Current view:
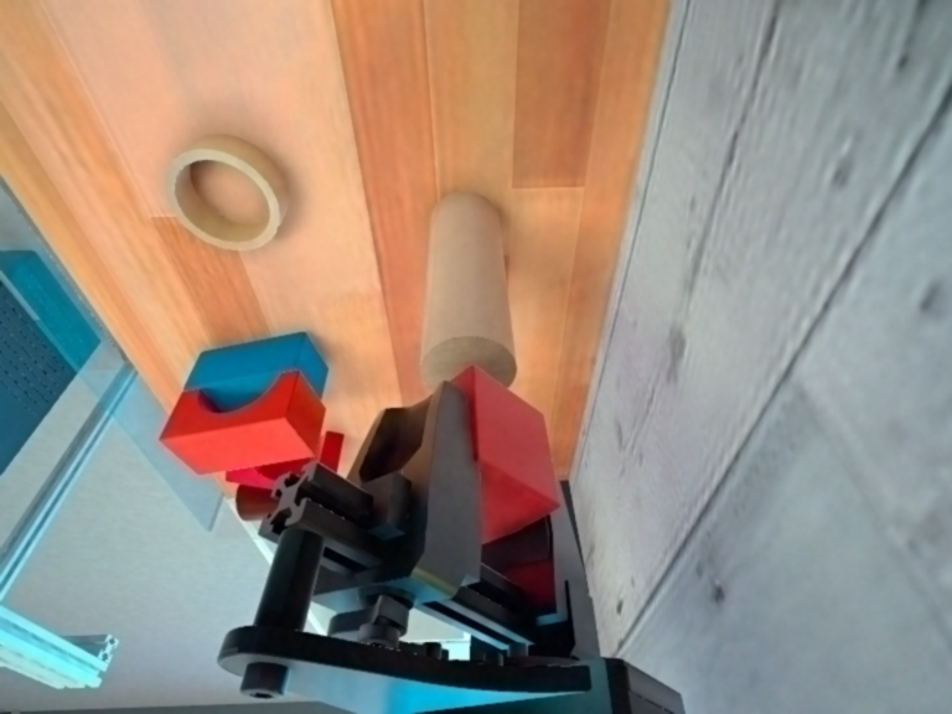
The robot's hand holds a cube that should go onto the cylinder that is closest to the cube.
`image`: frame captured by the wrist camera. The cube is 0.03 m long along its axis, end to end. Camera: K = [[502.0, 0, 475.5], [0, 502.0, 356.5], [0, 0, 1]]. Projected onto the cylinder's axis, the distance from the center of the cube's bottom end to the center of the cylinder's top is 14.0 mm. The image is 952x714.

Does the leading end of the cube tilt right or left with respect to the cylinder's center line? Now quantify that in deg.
1 degree left
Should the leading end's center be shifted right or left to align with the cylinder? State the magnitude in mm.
0.7 mm left
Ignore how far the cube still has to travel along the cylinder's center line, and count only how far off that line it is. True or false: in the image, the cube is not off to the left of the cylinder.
True
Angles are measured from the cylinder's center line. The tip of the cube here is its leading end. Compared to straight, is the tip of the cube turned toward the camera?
No
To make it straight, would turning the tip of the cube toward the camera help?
Yes
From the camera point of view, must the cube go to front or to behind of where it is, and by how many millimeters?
To front, 3.5 mm
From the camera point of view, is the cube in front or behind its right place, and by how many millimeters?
Behind, 3.5 mm
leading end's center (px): (472, 415)
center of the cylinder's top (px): (468, 371)
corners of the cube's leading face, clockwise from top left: (398, 417), (472, 362), (544, 413), (471, 459)
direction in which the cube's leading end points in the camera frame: [-0.04, -0.67, 0.74]
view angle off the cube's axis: 49 degrees
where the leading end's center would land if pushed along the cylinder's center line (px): (471, 379)
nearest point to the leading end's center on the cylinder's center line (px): (469, 407)
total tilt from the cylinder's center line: 2 degrees
